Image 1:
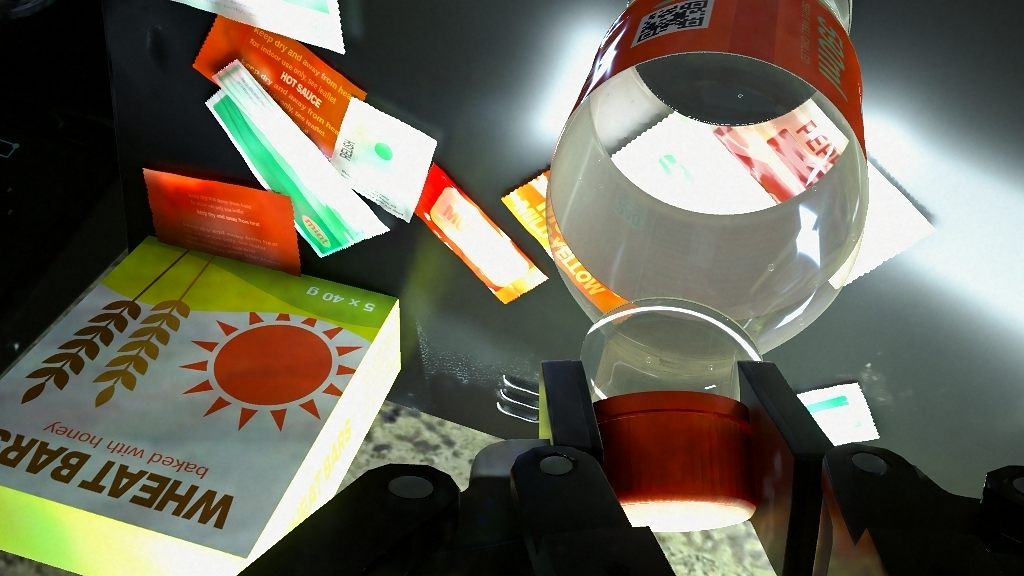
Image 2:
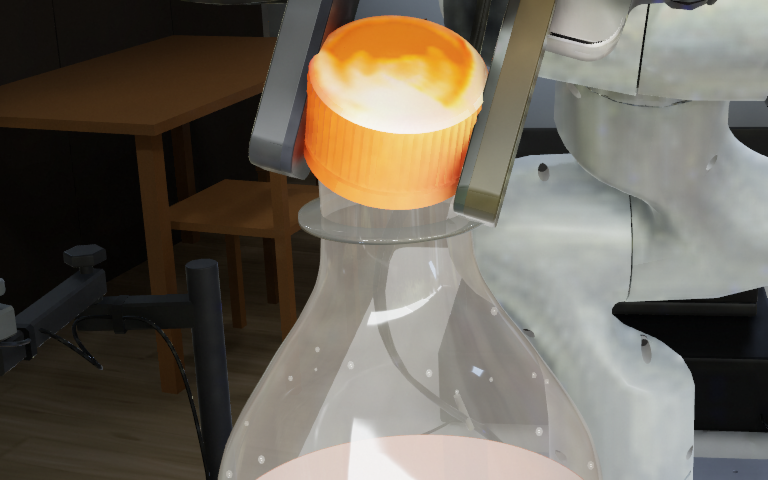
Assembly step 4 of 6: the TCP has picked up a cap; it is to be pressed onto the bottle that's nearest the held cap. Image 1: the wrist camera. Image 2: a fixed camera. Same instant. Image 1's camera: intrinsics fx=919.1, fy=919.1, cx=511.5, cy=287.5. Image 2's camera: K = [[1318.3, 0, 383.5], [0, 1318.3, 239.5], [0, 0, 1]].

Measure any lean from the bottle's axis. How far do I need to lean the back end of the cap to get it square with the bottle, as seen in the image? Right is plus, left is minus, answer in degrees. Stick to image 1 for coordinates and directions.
-12°
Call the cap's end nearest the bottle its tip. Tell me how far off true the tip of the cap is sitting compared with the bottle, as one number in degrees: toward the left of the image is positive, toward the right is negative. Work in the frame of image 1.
12°
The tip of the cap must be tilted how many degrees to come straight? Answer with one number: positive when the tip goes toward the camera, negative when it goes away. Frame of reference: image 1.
-28°
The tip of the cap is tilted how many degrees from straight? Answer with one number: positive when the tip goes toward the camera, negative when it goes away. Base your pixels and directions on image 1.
+28°
